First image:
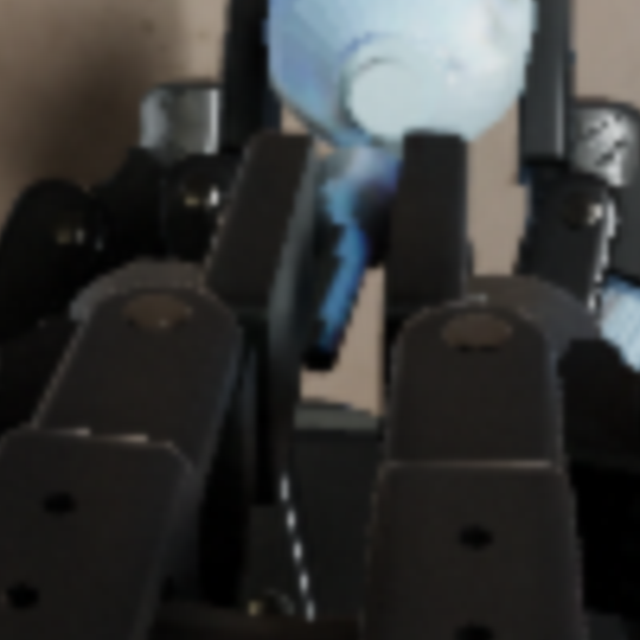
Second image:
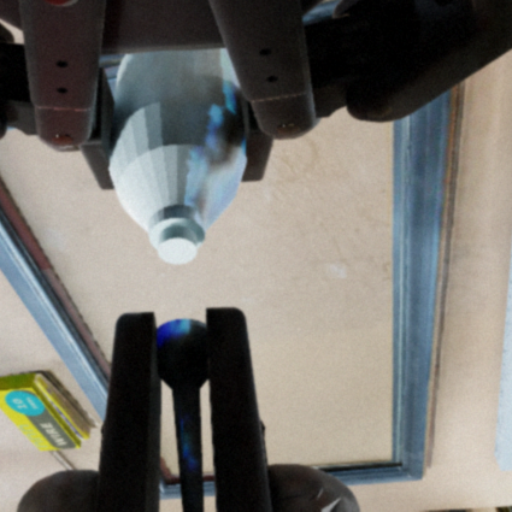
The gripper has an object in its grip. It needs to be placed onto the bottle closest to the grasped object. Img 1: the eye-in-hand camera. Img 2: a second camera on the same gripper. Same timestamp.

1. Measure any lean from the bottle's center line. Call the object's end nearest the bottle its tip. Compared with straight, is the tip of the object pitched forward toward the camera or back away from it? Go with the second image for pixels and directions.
The tip is pitched back away from the camera.
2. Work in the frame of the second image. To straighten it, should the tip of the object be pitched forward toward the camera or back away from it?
The tip should be pitched forward toward the camera.
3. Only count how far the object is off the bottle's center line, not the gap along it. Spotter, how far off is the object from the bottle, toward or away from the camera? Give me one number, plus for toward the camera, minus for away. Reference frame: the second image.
+4 mm
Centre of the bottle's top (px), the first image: [386, 99]
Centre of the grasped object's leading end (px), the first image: [360, 201]
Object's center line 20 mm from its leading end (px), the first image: [334, 292]
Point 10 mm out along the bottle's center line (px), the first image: [380, 123]
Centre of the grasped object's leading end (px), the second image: [183, 342]
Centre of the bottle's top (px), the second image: [177, 251]
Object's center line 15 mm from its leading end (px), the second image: [188, 415]
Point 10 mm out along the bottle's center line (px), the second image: [177, 287]
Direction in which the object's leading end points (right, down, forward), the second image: [0.01, -0.56, 0.83]
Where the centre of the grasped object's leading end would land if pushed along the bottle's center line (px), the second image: [181, 240]
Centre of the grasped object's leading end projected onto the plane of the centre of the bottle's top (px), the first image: [376, 128]
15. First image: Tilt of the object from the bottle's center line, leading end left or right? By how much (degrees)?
1° right
